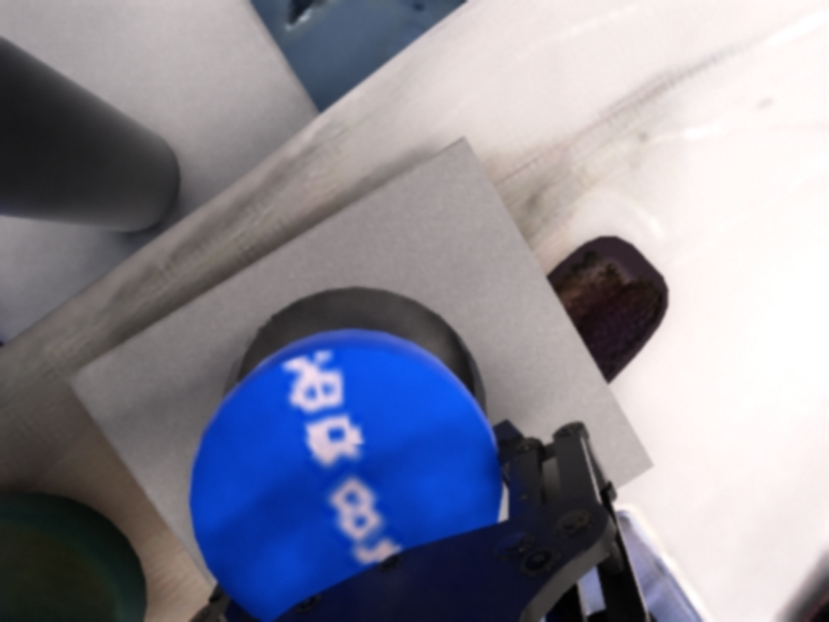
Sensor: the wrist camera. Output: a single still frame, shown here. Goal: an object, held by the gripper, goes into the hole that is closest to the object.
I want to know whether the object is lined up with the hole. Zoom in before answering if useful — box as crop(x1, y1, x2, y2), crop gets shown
crop(120, 122, 620, 622)
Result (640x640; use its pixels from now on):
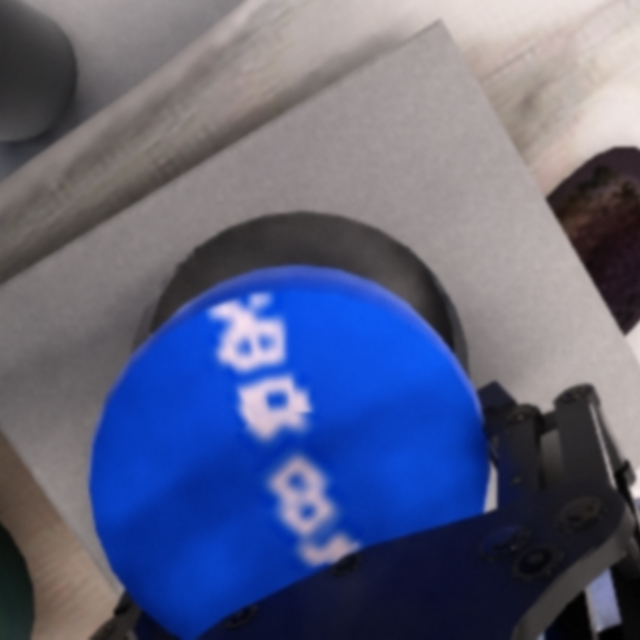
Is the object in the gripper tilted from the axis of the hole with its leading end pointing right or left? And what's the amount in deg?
0°
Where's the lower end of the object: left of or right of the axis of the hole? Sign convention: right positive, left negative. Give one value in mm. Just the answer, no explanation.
-1
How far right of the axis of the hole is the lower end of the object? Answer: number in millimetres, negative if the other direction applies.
-1
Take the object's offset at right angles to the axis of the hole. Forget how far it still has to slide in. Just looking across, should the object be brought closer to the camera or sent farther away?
closer
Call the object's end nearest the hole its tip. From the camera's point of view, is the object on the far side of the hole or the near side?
The far side
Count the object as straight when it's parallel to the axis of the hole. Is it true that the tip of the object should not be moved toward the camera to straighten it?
Yes
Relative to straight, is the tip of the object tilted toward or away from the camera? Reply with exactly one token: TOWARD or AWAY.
TOWARD
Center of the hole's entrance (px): (302, 381)
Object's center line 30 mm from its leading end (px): (293, 496)
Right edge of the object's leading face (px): (466, 438)
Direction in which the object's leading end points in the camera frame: [-0.08, -0.12, 0.99]
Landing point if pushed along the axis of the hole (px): (297, 416)
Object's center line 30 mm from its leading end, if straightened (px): (293, 490)
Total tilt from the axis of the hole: 2°
